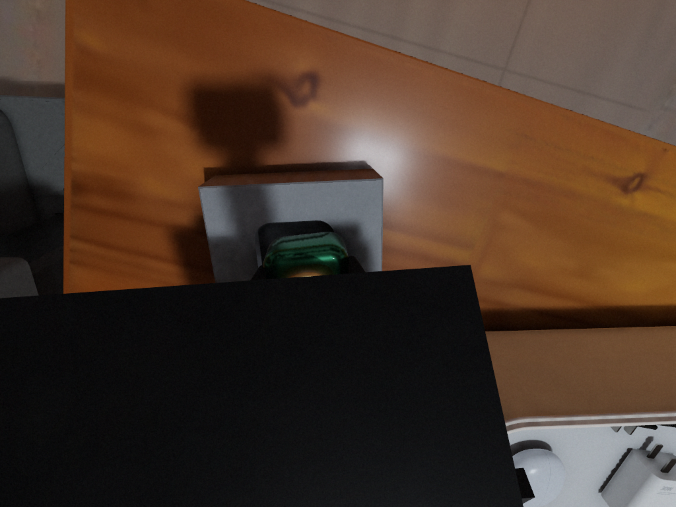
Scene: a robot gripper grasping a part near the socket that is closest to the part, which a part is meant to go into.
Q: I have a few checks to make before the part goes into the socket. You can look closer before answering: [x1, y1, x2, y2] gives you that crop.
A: [220, 170, 420, 370]
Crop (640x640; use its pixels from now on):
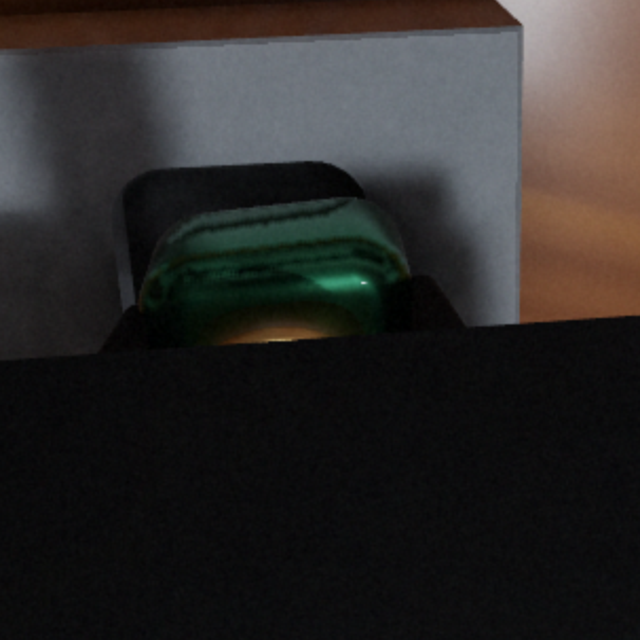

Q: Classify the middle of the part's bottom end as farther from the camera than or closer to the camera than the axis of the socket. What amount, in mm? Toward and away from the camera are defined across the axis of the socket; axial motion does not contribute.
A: farther, 3.8 mm

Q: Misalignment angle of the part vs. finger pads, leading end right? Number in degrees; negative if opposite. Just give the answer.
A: 0

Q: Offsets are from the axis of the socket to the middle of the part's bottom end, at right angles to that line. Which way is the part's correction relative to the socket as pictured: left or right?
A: Left

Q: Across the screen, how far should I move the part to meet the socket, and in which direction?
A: 7.0 mm to the left

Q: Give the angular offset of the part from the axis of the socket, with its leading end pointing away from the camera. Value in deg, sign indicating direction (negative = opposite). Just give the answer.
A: 0

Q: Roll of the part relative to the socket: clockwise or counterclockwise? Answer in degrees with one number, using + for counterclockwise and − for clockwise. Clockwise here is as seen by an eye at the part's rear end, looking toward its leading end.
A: 4

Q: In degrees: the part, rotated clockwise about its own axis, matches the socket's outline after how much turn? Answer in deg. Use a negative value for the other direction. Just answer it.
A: 4

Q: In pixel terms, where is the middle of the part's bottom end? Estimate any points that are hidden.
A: [286, 315]

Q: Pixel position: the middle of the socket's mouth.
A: [246, 285]

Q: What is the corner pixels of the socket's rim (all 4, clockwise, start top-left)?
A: [104, 171], [366, 158], [375, 389], [134, 403]

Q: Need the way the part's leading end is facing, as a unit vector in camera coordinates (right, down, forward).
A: [-0.07, -0.37, 0.93]

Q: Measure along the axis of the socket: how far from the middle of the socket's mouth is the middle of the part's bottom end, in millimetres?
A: 2.3 mm

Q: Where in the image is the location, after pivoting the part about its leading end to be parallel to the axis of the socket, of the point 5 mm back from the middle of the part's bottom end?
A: [286, 327]
